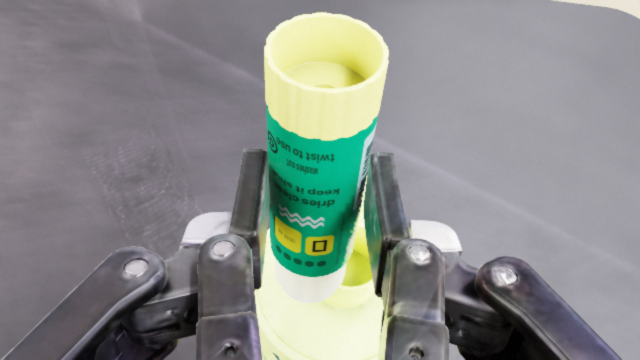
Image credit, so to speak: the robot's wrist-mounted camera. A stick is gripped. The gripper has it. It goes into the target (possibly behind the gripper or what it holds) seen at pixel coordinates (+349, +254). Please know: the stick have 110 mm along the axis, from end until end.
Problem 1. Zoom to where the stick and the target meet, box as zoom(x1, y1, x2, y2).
zoom(160, 0, 520, 360)
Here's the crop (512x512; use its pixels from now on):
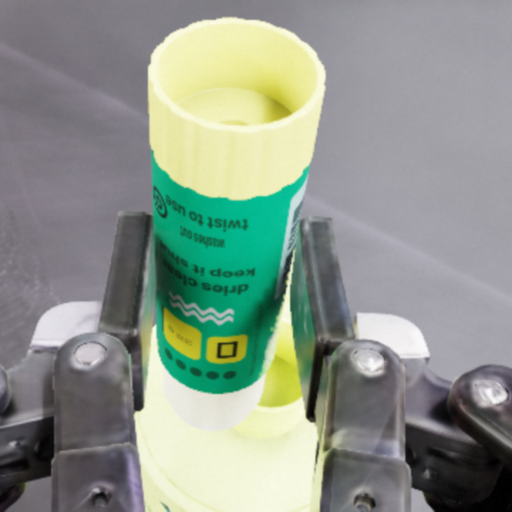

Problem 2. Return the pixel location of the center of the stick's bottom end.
(212, 390)

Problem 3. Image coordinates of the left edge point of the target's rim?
(223, 353)

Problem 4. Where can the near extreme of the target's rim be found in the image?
(262, 407)

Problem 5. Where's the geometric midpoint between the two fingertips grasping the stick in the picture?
(224, 250)

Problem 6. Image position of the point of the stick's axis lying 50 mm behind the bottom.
(221, 281)

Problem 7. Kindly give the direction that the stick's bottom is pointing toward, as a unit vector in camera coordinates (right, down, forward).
[-0.05, 0.62, 0.78]

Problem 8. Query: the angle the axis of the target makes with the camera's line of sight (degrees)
21°

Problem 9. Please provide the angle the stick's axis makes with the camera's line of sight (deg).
29°

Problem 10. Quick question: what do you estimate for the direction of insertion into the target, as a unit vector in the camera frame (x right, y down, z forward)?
[-0.05, 0.47, 0.88]

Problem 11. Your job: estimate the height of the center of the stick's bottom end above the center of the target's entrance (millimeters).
11.2 mm

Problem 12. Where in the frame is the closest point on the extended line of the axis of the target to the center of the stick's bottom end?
(273, 348)

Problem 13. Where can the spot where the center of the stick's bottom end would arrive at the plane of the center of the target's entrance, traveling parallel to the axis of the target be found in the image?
(211, 403)

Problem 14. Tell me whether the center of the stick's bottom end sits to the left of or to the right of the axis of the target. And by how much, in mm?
Left, 14.6 mm

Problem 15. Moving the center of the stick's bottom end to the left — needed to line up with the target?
No

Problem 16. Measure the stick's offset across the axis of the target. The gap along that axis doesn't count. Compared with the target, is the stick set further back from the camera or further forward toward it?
Further forward

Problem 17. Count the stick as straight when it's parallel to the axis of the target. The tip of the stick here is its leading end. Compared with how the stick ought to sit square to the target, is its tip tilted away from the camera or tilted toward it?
Toward it

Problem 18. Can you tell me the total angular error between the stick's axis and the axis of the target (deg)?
10°

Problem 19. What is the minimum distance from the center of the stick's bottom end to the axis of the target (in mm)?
21.3 mm
